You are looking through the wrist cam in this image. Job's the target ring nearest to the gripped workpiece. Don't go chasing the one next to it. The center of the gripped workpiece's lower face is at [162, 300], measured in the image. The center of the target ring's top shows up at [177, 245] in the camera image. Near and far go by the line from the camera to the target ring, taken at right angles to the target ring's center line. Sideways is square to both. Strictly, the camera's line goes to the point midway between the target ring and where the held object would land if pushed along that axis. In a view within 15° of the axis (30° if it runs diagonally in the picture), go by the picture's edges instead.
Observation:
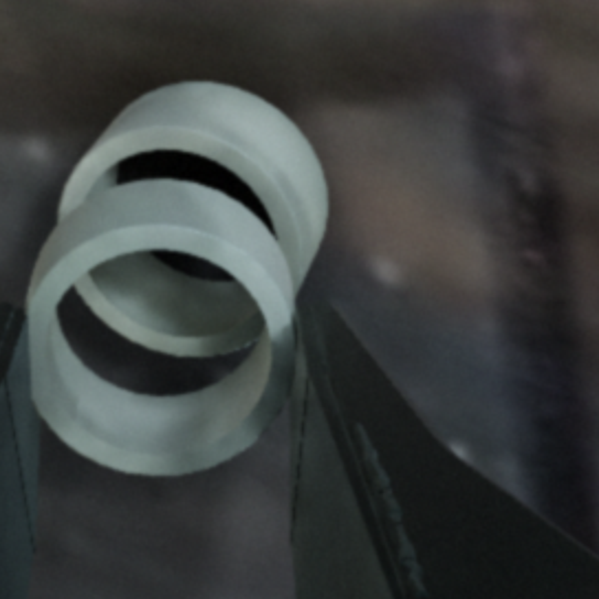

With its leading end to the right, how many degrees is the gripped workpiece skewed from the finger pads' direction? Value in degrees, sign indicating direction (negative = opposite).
0
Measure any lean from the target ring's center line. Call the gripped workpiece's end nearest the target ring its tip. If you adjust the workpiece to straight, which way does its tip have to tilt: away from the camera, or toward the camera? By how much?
Toward the camera, 10 degrees
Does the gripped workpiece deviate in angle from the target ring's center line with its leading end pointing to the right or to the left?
left
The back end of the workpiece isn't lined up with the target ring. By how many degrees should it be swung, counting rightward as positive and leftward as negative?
-11°
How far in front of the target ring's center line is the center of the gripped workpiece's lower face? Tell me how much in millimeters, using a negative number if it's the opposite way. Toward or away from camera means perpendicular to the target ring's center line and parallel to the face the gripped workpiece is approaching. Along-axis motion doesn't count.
-2.1
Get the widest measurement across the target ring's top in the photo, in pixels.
256 px
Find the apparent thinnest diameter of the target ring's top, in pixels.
222 px
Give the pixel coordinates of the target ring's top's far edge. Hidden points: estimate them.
[119, 337]
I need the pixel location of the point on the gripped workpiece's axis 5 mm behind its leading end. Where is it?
[160, 327]
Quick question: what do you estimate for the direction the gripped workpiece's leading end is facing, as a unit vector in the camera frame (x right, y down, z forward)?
[-0.02, -0.32, 0.95]
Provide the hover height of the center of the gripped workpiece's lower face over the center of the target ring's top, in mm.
5.1 mm
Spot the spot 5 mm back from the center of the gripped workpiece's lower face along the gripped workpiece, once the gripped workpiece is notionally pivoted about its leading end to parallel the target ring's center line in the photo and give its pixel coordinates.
[144, 329]
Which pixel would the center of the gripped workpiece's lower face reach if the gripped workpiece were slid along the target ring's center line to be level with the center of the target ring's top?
[179, 272]
